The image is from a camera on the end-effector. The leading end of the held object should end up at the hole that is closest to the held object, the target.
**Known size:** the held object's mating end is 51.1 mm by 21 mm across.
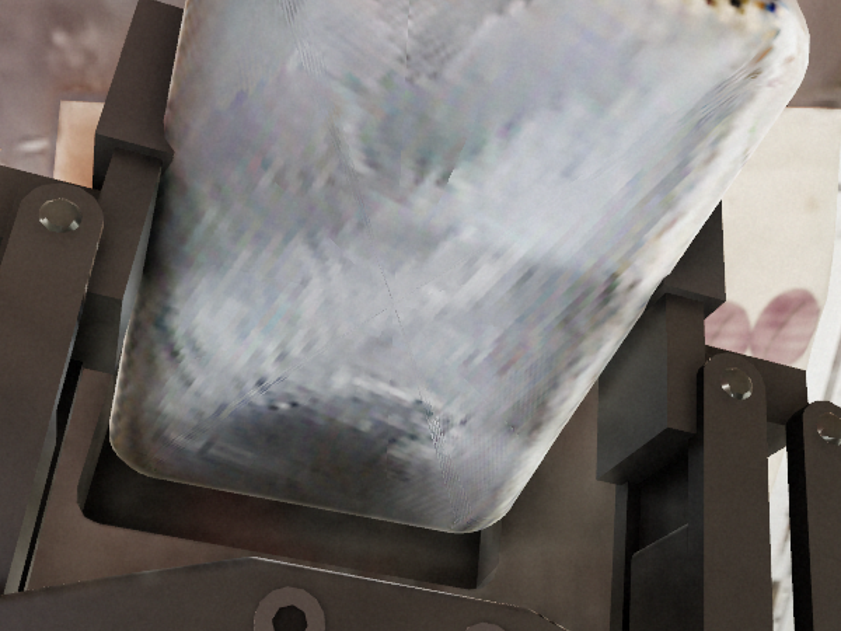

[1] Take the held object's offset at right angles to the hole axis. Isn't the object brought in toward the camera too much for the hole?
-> No
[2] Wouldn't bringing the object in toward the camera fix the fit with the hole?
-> Yes
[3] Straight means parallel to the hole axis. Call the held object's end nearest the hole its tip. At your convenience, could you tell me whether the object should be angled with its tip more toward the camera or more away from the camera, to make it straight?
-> Away
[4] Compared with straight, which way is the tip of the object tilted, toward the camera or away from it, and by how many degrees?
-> Toward the camera, 12°
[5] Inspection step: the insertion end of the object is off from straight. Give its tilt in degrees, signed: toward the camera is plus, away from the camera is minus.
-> 12°
